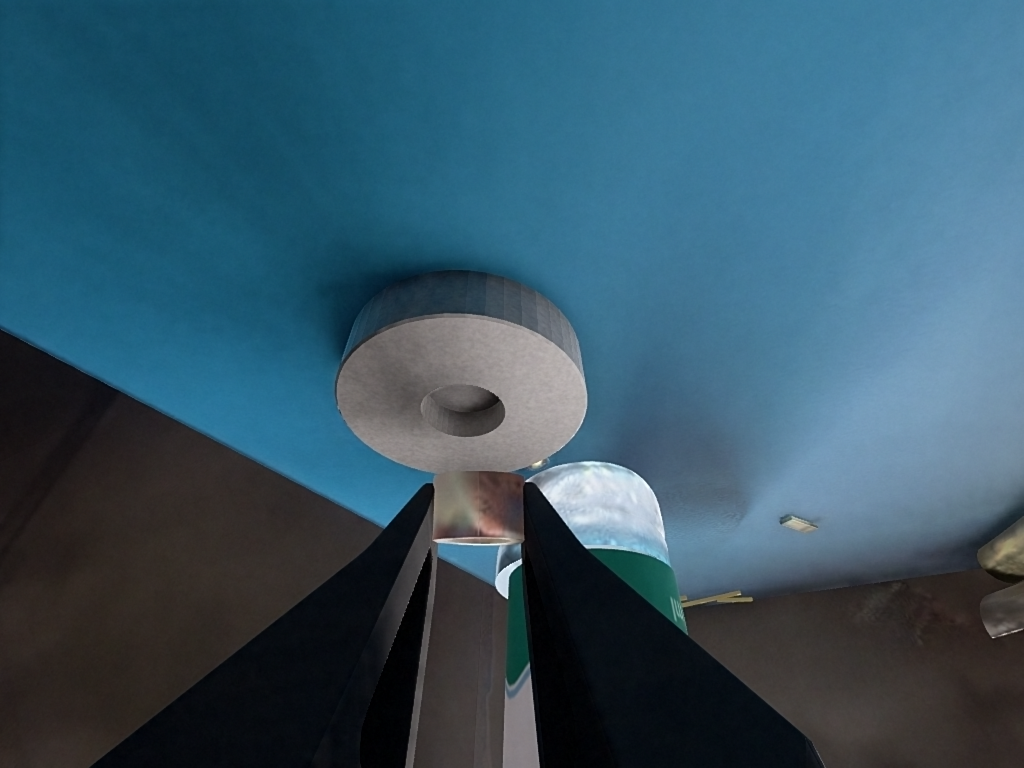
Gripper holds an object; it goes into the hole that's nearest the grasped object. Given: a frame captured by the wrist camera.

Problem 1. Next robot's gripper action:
Swing the object's rear end 22 deg towards the camera, pivoting on its leading end. Shift the object 0.005 m left. Then slide it straight in.
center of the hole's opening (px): [463, 412]
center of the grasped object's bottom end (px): [479, 478]
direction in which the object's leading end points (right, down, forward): [-0.01, -0.94, 0.34]
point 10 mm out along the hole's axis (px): [460, 442]
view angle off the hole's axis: 51 deg
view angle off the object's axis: 82 deg
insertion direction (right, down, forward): [-0.01, -0.74, 0.67]
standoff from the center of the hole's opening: 0.020 m
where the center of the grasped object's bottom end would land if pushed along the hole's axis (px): [482, 414]
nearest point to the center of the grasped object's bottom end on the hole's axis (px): [458, 476]
